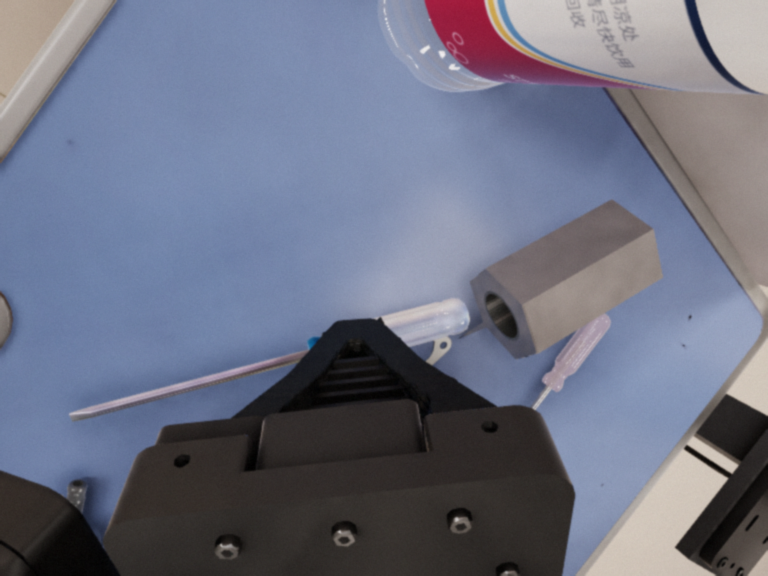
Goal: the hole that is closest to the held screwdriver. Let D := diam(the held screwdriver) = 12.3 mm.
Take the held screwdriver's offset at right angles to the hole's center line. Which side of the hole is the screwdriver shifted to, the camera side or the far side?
The far side, 3.8 mm.
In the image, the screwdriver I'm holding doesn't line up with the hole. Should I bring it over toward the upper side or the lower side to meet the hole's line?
lower
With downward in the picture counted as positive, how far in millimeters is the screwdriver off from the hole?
-6.8 mm
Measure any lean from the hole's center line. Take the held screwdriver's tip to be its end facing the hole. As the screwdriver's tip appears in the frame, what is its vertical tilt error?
Tip tilted down
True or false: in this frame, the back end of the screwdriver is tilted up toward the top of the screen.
True
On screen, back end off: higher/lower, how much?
Higher, 14°
